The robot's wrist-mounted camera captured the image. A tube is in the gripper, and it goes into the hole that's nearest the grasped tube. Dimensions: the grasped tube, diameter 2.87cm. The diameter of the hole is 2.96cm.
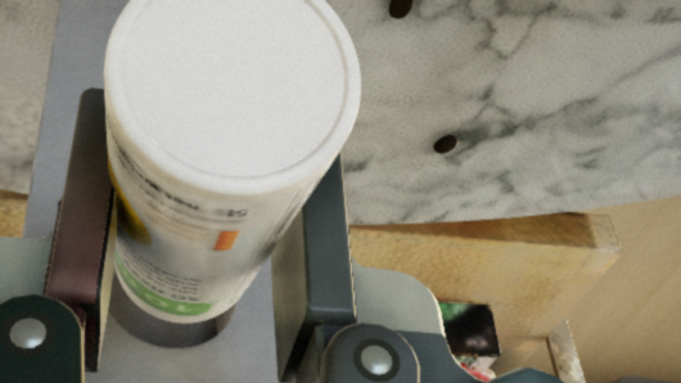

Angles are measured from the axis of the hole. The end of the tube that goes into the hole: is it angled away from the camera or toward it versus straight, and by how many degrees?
Away from the camera, 22°
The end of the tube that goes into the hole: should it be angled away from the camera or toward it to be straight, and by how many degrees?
Toward the camera, 22°
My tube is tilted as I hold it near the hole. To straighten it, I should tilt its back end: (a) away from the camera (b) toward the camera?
a
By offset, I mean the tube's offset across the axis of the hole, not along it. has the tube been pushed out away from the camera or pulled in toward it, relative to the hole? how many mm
pulled in toward the camera, 0.6 mm
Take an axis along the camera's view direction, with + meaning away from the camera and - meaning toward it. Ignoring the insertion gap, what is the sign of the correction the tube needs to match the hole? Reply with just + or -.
+
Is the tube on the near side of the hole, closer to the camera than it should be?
Yes
